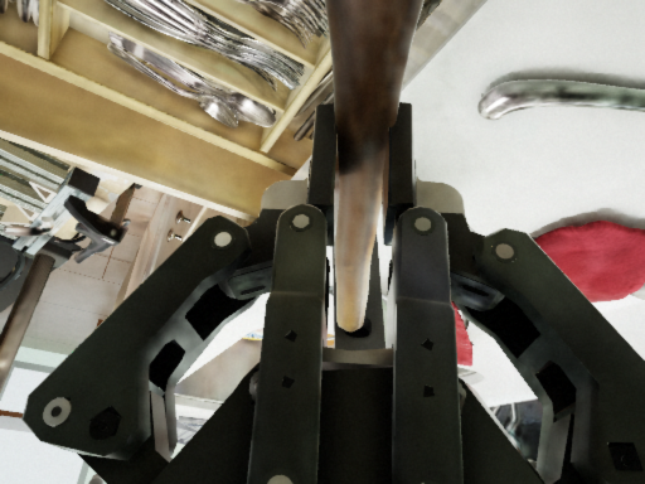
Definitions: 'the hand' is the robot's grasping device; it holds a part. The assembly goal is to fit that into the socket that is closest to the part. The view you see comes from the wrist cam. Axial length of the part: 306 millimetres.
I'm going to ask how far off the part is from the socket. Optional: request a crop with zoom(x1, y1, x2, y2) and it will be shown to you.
zoom(280, 240, 410, 370)
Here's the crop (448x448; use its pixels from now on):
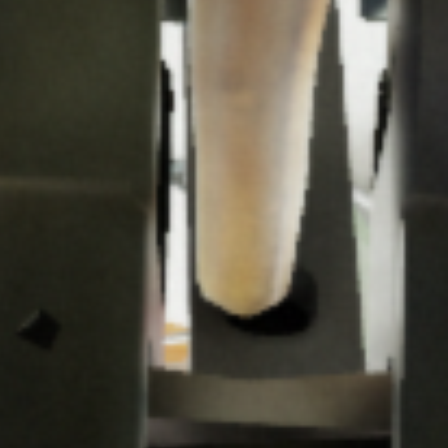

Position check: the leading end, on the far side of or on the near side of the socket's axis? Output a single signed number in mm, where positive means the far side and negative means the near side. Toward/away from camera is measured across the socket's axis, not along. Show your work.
Leading end at (244, 280), socket at (269, 297)
Gap along the axis ≈ 0.3 mm
Pushed straight in, it lands at (244, 280)
Its miss has a component of 14.0 px to the far side
Scale that way ≈ 5.33 px/mm
Offset = 14.0 / 5.33 = 2.6 mm
So: 2.6

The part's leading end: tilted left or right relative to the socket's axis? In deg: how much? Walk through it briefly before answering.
Leading end at (244, 280)
50 mm back along its center line: (251, 169)
If it were straight, that would be at (254, 162)
The difference has a component of 2.4 px left
At about 6.69 px/mm, that's 2.4 / 6.69 = 0.4 mm
Its back end leans asin(0.4 / 50) = 0° that way
So: 0 deg

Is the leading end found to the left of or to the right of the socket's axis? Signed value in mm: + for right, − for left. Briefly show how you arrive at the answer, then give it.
Leading end at (244, 280), socket at (269, 297)
Gap along the axis ≈ 0.3 mm
Pushed straight in, it lands at (244, 280)
Its miss has a component of 26.8 px left
Scale that way ≈ 5.69 px/mm
Offset = 26.8 / 5.69 = 4.7 mm
So: -4.7
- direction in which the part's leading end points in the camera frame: [0.03, 0.48, 0.87]
